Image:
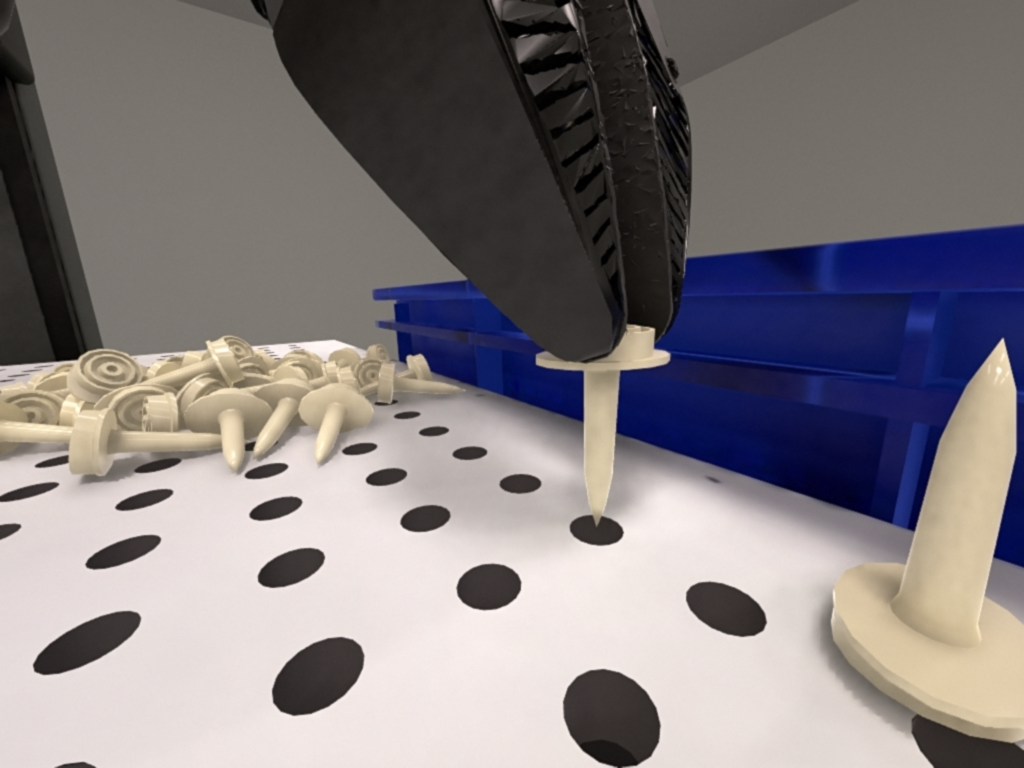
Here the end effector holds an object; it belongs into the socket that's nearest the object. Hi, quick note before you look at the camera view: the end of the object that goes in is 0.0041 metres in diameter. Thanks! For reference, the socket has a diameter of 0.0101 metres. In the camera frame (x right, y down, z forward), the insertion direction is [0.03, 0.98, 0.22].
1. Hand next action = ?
It's lined up and straight, so guide it straight in.
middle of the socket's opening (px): (596, 529)
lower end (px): (596, 527)
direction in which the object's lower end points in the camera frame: [0.02, 0.97, 0.22]
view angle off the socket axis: 57.4°
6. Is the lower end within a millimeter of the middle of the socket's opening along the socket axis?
yes
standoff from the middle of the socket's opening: 0.4 mm
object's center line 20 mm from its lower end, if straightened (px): (598, 428)
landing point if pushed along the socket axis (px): (596, 529)
